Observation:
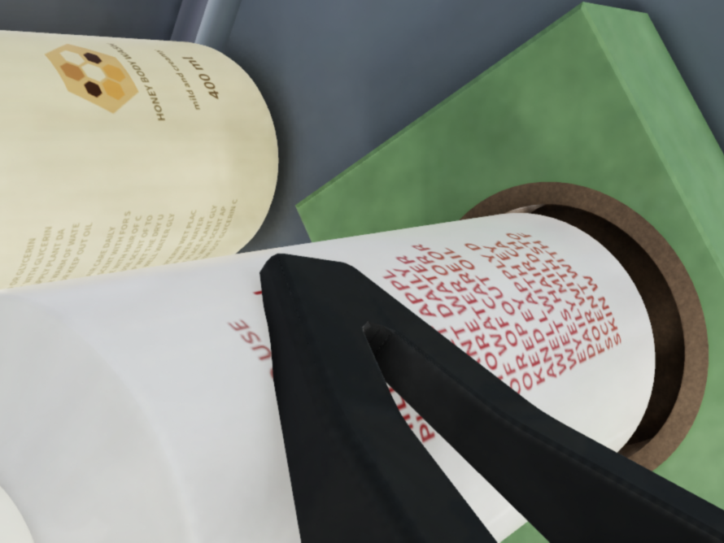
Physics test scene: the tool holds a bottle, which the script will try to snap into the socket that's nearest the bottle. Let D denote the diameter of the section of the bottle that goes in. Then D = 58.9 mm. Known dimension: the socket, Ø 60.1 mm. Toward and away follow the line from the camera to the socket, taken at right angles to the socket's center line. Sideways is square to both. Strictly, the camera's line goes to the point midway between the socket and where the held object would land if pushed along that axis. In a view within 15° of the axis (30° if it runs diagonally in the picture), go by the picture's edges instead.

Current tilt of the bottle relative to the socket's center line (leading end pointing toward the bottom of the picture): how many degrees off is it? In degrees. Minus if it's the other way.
0

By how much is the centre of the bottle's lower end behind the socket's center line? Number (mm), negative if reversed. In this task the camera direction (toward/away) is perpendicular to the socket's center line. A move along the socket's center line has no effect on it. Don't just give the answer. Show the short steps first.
Leading end at [526, 345], socket at [552, 338]
Gap along the axis ≈ 5.7 mm
Pushed straight in, it lands at [538, 340]
Its miss has a component of 13.2 px away from the viewer
Scale that way ≈ 3.89 px/mm
Offset = 13.2 / 3.89 = 3.4 mm
Answer: 3.4

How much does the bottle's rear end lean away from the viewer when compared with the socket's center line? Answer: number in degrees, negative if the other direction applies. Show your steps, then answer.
If it were straight, the bottle would be seen about 31° from end-on
It's seen about 28° from end-on
Its rear end leans 31 - 28 = 3° toward the viewer, so its leading end points away from the viewer
Answer: -3

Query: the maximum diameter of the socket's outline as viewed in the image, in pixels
274

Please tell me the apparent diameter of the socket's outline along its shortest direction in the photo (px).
236

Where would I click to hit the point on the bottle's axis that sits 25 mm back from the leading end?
[472, 368]

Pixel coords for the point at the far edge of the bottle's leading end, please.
[425, 389]

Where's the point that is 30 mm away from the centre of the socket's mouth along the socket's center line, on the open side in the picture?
[483, 368]

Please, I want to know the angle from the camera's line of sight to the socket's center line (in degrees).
29

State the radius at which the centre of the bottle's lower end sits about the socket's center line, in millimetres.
3.5
